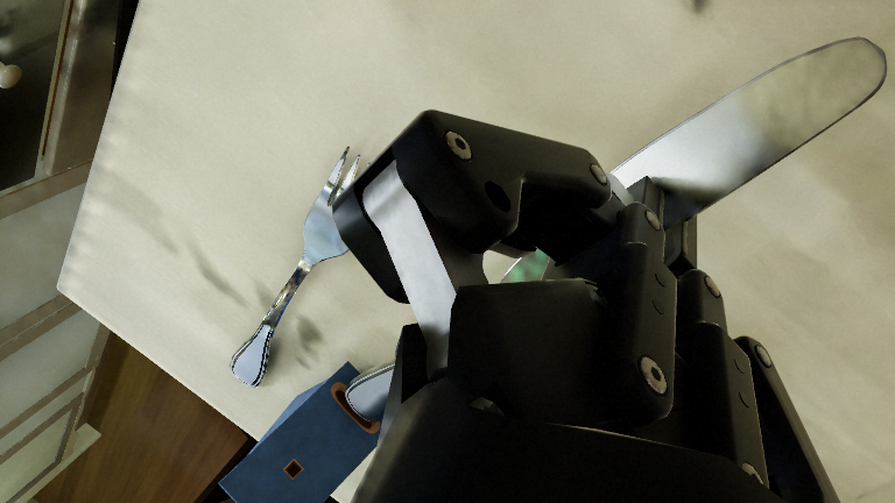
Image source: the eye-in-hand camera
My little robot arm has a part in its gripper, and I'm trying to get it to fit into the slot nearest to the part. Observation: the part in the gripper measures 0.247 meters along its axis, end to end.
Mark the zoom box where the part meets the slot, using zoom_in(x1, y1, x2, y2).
zoom_in(310, 360, 430, 480)
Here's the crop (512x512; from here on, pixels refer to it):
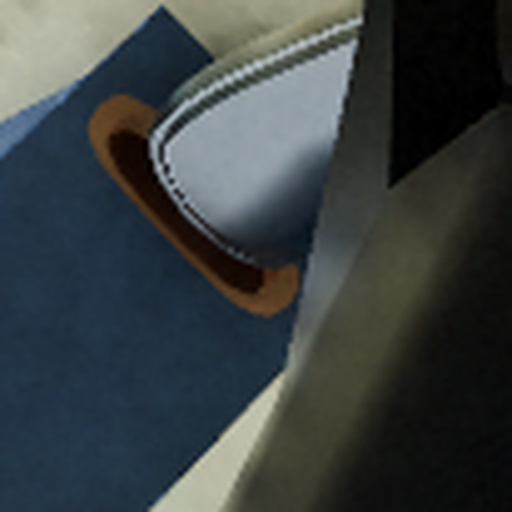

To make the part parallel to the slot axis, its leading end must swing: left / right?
right

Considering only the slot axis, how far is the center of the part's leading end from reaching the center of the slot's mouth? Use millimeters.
Can't tell exactly when looking along the axis: about 0 to 16 mm. A look from the side would settle it.

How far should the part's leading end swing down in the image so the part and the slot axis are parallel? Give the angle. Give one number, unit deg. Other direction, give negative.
-12

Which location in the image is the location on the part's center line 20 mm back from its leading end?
(277, 151)

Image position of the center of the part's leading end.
(196, 208)

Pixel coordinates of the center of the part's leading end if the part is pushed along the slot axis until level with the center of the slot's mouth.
(193, 210)

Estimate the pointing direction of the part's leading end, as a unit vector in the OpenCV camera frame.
[-0.54, 0.48, 0.69]

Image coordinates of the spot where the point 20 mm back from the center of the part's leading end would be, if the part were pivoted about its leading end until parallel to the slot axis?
(218, 187)

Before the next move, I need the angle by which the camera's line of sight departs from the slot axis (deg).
9

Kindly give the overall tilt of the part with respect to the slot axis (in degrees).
22
